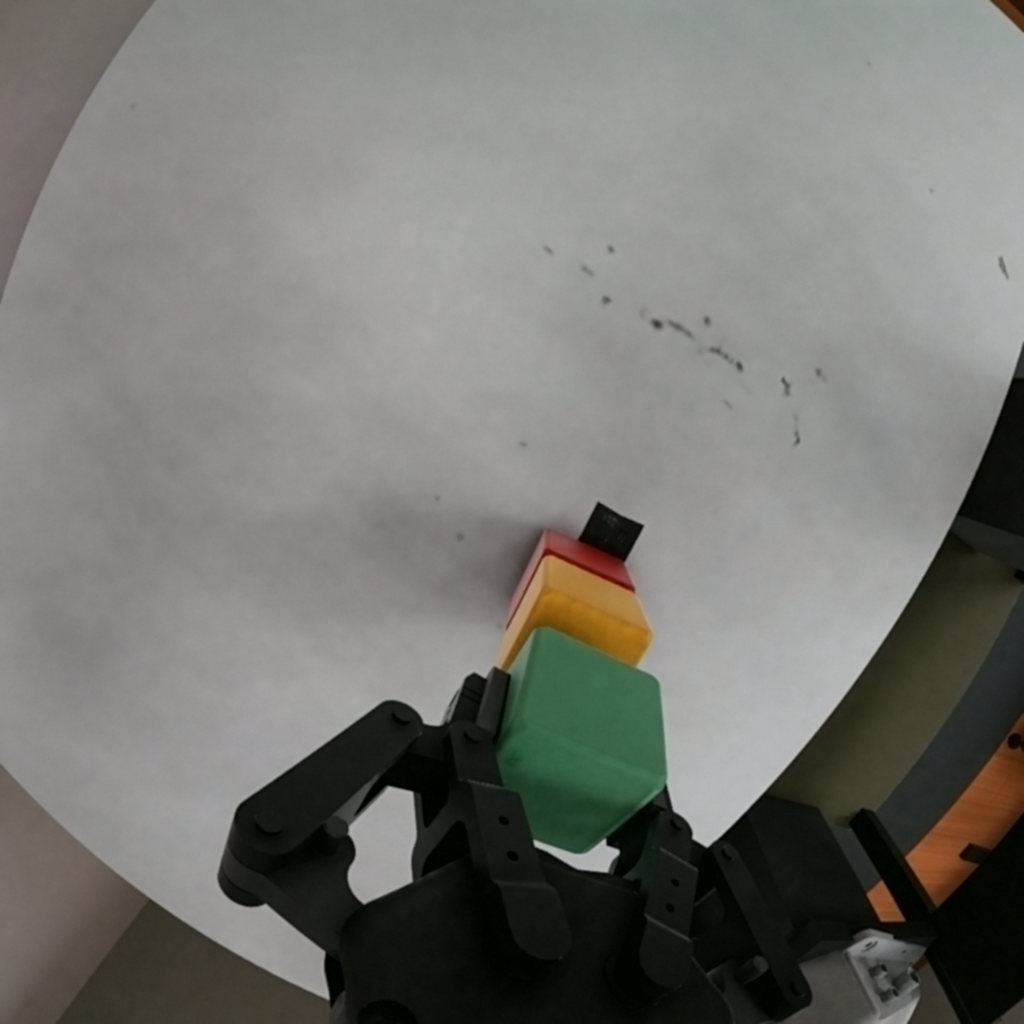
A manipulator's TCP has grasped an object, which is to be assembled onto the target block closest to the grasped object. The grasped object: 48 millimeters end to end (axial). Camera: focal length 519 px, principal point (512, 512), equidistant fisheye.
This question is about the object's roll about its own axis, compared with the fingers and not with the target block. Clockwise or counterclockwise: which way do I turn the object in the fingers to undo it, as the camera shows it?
clockwise
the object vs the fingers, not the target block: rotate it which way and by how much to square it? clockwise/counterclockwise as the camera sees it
clockwise, 2.3°
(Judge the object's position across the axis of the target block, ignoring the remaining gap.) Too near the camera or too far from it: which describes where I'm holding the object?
Too far from it.
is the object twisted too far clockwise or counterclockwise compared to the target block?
clockwise
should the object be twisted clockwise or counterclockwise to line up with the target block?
counterclockwise
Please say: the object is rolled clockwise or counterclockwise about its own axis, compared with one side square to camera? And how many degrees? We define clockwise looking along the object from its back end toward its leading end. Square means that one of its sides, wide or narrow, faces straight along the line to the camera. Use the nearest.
23.2° clockwise
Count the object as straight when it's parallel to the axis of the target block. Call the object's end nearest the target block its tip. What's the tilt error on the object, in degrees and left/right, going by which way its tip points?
6.3° right
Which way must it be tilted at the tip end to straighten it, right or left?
left
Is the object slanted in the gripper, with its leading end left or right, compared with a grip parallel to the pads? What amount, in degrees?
0.7° left
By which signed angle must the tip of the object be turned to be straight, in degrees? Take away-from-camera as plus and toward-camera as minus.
+9.8°
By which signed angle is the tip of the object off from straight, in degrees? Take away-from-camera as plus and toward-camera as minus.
-9.8°
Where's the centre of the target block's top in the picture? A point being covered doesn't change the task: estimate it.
(573, 664)
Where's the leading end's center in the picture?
(568, 695)
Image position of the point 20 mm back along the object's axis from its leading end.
(563, 735)
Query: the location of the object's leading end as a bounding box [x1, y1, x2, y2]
[482, 619, 661, 756]
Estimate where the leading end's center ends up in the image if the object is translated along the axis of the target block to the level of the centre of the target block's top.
(567, 671)
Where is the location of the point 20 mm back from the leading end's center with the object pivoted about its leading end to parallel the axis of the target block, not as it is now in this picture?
(569, 727)
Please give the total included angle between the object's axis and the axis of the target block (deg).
11.6
